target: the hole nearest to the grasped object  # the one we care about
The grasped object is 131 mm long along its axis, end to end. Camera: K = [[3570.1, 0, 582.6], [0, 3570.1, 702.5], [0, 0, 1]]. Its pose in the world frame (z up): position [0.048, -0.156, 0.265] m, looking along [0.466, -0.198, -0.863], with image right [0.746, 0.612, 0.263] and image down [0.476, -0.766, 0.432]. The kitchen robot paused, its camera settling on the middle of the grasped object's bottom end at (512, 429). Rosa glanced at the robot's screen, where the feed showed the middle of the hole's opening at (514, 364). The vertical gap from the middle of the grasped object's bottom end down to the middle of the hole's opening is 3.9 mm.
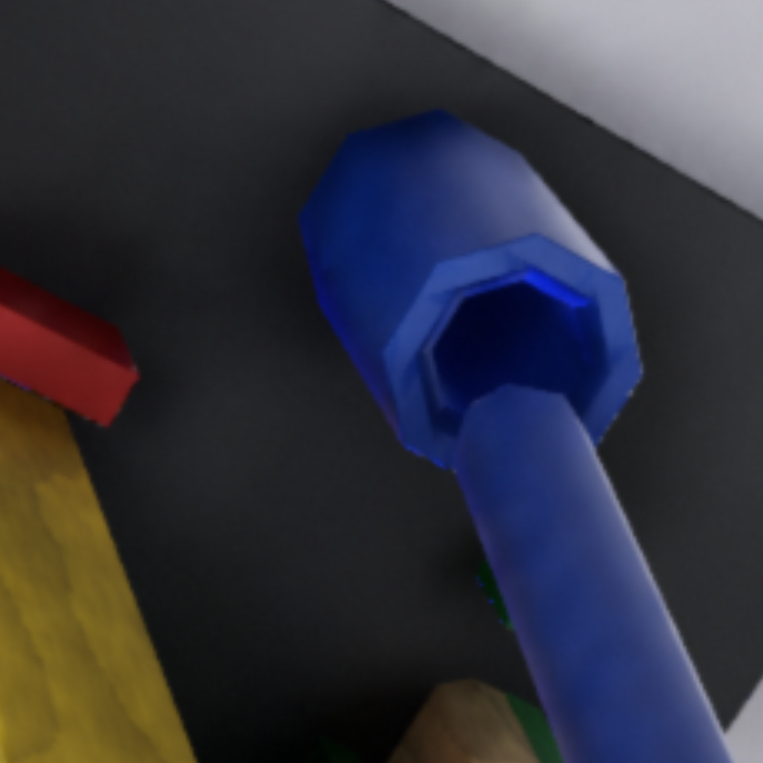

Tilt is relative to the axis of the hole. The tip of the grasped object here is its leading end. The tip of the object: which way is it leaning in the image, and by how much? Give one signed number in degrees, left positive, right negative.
-4°

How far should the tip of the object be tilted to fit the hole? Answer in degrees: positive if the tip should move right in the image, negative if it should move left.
-4°

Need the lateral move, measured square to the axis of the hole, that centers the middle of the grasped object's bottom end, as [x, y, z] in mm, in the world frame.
[-1.1, 3.3, 0.0]

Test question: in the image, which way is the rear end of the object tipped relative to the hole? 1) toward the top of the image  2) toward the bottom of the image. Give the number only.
2

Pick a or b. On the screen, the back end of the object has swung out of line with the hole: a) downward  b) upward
a

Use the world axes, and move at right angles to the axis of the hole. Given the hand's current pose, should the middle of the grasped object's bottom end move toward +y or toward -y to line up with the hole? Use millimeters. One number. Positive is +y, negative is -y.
+3.3

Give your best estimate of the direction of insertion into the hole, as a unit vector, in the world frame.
[0.00, 0.00, -1.00]

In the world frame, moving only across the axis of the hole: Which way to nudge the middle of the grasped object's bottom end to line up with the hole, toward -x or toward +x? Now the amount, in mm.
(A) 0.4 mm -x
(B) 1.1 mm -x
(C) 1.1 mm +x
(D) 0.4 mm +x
B

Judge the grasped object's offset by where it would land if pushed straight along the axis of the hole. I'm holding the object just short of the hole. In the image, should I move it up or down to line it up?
up

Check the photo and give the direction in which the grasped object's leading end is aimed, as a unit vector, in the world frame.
[0.01, 0.09, -1.00]

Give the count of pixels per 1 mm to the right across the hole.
13.8

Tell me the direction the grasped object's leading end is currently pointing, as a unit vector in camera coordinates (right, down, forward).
[-0.19, -0.49, 0.85]

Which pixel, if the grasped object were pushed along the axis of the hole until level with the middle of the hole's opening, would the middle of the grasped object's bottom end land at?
(498, 408)

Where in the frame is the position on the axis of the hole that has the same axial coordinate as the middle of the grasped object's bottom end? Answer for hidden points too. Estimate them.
(528, 384)
